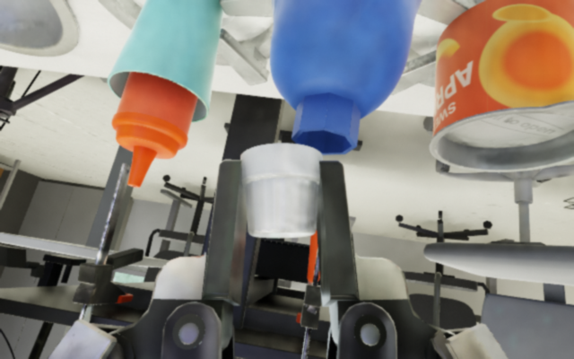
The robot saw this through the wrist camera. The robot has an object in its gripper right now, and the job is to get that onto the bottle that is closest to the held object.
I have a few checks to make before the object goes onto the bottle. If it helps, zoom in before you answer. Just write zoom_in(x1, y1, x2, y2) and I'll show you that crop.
zoom_in(150, 20, 420, 290)
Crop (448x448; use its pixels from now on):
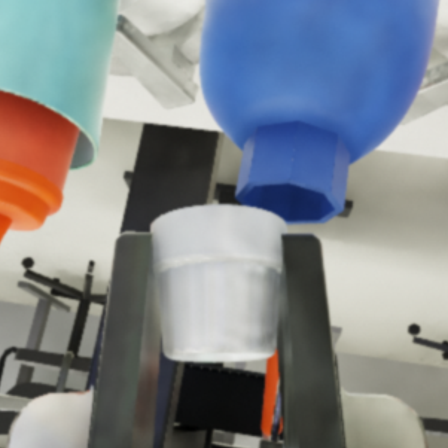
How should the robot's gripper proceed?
Swing the object's rear end 10° to the left, pivoting on its leading end. Move the object 11.9 mm to the right and 2.0 mm nearer to the camera. Then slide it straight on.
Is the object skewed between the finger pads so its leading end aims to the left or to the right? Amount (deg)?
1° left
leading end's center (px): (218, 227)
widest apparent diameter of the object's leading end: 136 px
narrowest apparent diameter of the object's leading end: 45 px
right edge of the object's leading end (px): (286, 227)
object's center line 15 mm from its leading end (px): (219, 308)
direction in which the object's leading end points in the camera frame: [-0.01, -0.96, 0.26]
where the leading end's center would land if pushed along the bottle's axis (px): (223, 198)
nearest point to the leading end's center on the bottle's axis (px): (284, 234)
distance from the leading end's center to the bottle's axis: 12.1 mm
